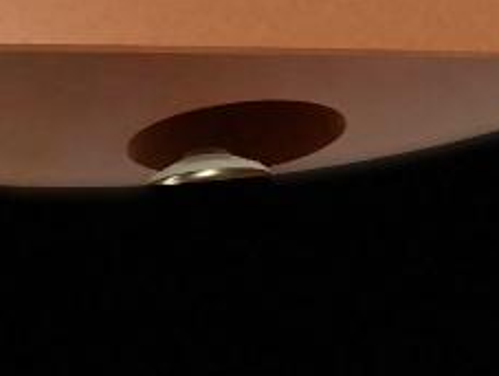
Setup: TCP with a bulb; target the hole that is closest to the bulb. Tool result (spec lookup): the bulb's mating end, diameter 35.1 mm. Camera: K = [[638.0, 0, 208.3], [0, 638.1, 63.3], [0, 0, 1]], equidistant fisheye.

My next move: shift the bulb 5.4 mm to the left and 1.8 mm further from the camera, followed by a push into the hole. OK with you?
Not yet. That move goes the wrong way. Swing the bulb's tail end 3° nearer to the camera, pivoting on its leading end. Move the bulb 5.4 mm to the right and 1.8 mm further from the camera. Then slide it straight in.
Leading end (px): (204, 150)
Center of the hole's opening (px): (237, 143)
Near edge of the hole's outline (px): (235, 102)
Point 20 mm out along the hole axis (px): (252, 261)
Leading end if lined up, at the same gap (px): (238, 149)
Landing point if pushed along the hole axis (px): (204, 143)
